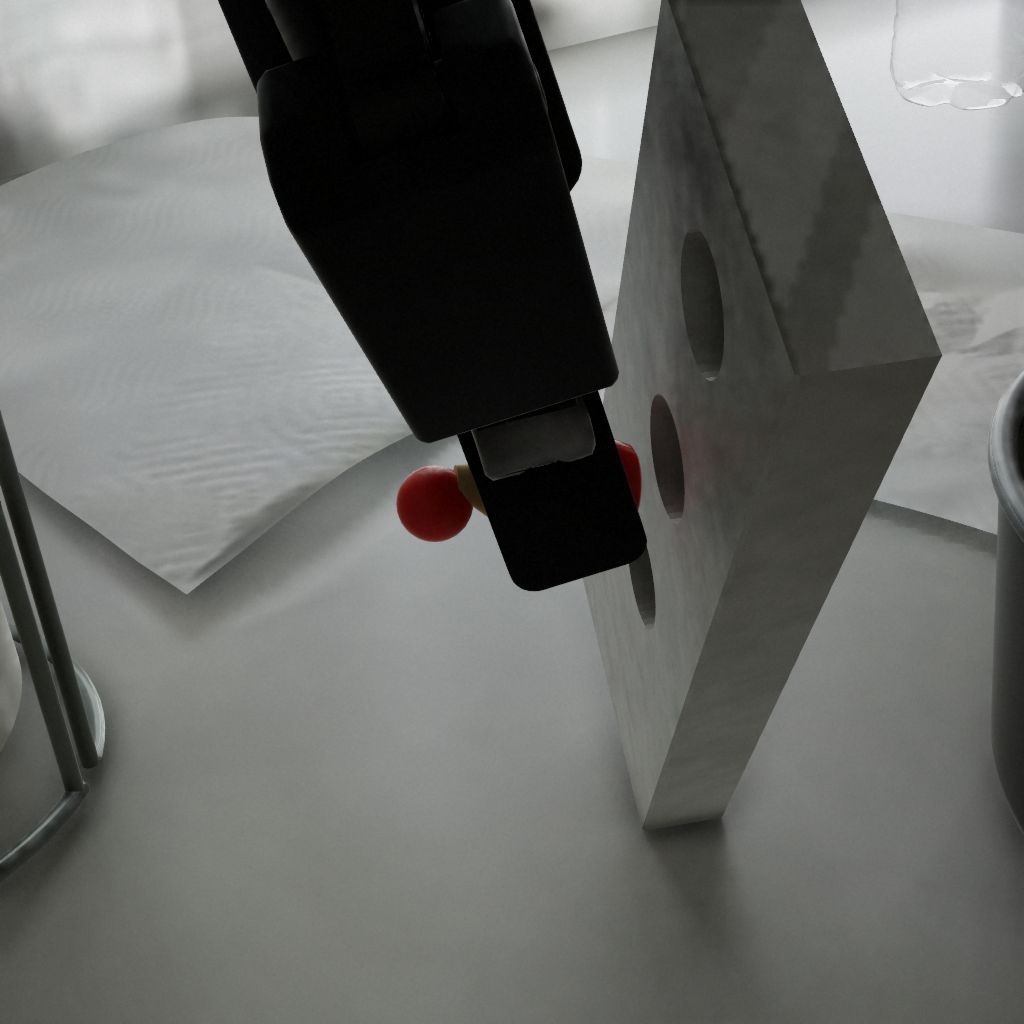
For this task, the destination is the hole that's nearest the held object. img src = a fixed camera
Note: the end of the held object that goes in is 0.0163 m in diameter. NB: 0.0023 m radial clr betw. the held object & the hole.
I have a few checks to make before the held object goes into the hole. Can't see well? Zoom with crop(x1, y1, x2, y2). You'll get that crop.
crop(300, 240, 780, 720)
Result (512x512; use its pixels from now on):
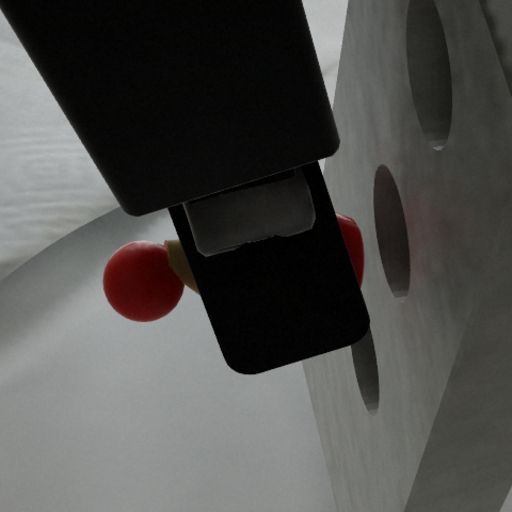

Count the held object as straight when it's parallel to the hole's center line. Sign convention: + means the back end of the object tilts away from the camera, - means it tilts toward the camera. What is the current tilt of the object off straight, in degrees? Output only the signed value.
-4

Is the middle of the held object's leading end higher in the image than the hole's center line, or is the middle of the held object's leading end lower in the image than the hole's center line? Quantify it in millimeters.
Lower, 3.1 mm

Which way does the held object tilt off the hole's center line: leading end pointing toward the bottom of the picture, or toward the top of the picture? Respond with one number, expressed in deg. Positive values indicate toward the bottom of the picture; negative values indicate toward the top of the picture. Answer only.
+8

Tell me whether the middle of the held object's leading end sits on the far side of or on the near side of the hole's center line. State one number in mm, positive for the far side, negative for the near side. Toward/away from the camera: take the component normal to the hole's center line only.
+1.6

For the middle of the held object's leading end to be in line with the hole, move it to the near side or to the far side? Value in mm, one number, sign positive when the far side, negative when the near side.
-1.6
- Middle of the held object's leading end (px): [355, 259]
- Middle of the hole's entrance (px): [391, 233]
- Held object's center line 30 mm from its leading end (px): [158, 261]
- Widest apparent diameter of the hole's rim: 139 px
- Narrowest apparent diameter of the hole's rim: 31 px
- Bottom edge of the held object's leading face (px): [355, 303]
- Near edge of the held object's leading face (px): [367, 258]
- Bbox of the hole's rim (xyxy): [373, 164, 410, 302]
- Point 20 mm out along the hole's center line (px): [260, 253]
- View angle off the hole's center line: 77°
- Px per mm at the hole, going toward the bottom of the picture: 6.7
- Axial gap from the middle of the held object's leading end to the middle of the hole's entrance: 5.7 mm
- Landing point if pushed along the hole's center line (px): [392, 254]
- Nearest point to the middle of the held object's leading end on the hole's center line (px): [354, 239]
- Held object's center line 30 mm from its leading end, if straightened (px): [158, 289]
